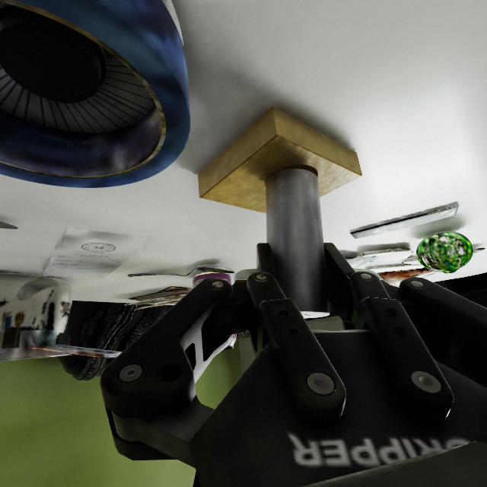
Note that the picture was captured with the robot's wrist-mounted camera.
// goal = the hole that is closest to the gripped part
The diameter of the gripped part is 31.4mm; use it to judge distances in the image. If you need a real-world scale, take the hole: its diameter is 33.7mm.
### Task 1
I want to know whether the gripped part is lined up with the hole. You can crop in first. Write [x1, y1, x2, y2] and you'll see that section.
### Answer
[160, 140, 380, 360]
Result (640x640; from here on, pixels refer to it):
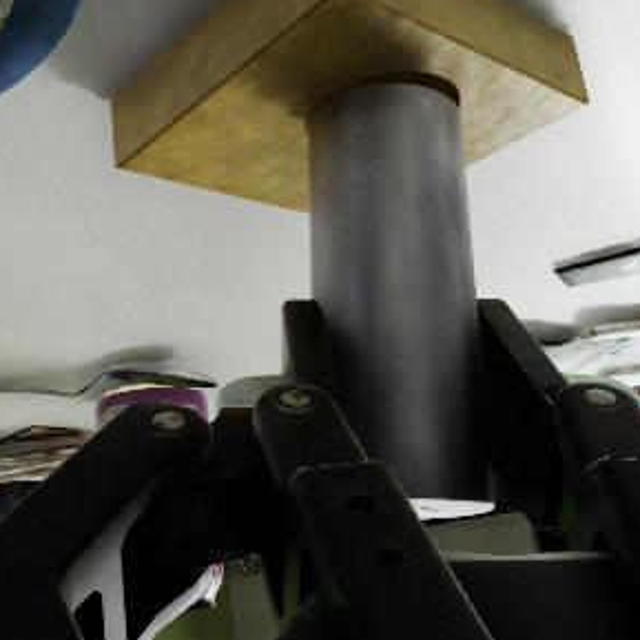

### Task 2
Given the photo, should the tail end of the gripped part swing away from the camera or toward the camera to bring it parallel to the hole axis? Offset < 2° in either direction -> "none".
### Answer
away

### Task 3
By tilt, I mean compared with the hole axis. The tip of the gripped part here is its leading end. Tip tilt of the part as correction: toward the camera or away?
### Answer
As correction, the tip should be tilted 4° toward the camera.

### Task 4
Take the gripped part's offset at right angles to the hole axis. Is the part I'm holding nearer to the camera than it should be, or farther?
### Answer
It's nearer than it should be.

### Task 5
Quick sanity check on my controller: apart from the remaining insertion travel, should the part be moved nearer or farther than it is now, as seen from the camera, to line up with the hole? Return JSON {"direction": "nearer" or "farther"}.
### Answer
{"direction": "farther"}

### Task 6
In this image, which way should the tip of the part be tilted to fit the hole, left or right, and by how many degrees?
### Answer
Left, 6 degrees

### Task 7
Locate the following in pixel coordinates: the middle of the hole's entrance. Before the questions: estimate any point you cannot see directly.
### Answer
[381, 115]

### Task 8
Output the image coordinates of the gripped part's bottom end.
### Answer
[383, 127]

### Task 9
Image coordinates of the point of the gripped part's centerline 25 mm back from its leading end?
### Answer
[389, 236]

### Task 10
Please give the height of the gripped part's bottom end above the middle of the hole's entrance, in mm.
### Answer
6 mm

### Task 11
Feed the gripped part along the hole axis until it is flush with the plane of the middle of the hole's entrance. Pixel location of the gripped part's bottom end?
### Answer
[379, 103]
